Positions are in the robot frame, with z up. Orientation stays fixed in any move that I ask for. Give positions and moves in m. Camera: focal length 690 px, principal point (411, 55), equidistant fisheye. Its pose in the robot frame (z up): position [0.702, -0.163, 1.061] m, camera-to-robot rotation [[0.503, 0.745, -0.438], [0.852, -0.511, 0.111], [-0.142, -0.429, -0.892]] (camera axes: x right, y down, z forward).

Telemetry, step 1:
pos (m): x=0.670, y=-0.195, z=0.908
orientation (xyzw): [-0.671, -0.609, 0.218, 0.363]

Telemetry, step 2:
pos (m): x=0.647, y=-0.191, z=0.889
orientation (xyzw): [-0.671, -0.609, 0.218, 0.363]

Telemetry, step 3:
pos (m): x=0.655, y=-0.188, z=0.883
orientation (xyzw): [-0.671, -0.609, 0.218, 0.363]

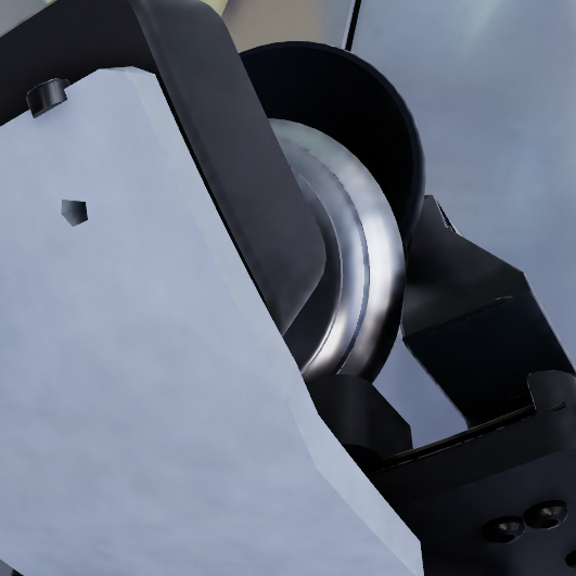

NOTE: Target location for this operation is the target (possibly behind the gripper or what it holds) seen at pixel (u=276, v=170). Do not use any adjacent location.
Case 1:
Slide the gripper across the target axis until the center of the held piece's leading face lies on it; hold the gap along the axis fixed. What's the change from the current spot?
x=-0.020, y=0.014, z=0.000

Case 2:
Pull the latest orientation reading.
[-0.671, -0.609, 0.218, 0.363]
